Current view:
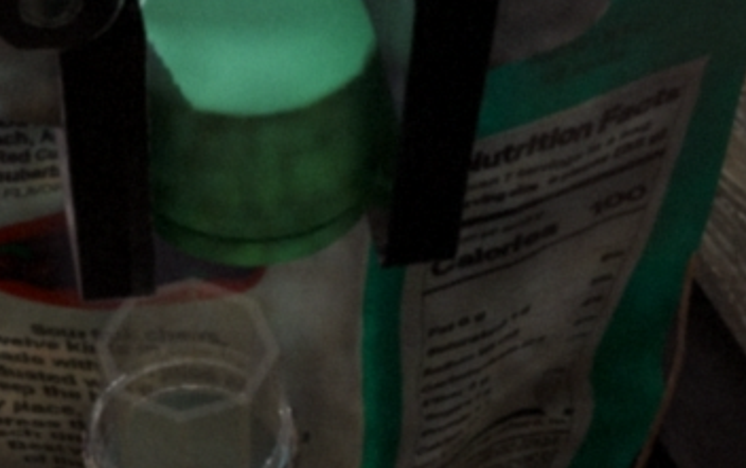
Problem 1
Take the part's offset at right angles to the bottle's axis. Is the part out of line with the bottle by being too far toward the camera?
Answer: Yes

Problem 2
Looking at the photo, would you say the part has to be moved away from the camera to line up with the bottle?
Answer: Yes

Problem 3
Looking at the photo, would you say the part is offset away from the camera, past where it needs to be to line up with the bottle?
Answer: No

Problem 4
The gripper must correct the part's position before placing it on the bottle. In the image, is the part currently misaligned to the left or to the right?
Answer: To the right

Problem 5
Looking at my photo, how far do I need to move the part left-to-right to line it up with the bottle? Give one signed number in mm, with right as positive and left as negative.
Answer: -7.5 mm

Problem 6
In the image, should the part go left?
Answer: Yes
